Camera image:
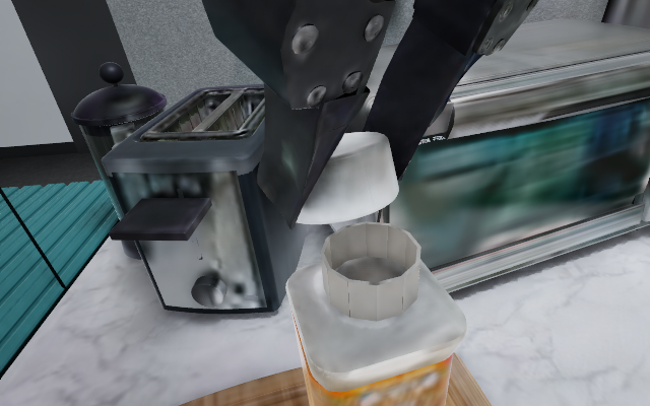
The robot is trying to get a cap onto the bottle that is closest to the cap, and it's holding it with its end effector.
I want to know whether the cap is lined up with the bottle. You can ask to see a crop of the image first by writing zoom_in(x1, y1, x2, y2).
zoom_in(220, 50, 500, 330)
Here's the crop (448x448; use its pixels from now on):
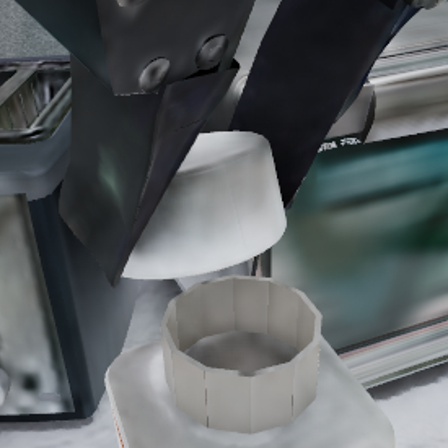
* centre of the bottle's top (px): [240, 320]
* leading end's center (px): [192, 242]
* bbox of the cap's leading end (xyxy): [100, 210, 287, 282]
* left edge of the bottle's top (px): [160, 322]
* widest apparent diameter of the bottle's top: 161 px
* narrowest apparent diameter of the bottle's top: 100 px
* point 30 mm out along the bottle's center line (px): [238, 205]
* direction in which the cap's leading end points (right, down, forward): [0.20, 0.92, 0.32]
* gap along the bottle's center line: 18.2 mm
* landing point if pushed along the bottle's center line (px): [196, 307]
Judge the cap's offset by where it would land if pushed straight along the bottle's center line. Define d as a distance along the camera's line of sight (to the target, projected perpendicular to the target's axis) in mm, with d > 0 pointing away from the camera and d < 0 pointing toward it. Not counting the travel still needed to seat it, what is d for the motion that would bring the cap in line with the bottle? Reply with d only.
-5.5
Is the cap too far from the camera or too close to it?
Too far from the camera, by 5.5 mm.
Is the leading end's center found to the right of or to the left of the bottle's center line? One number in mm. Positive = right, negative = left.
-10.2
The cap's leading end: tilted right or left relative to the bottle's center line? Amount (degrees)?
right, 8°
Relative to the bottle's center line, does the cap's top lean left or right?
left
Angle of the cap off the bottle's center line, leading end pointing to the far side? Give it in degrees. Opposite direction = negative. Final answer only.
-12
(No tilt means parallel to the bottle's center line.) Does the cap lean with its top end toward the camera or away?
away
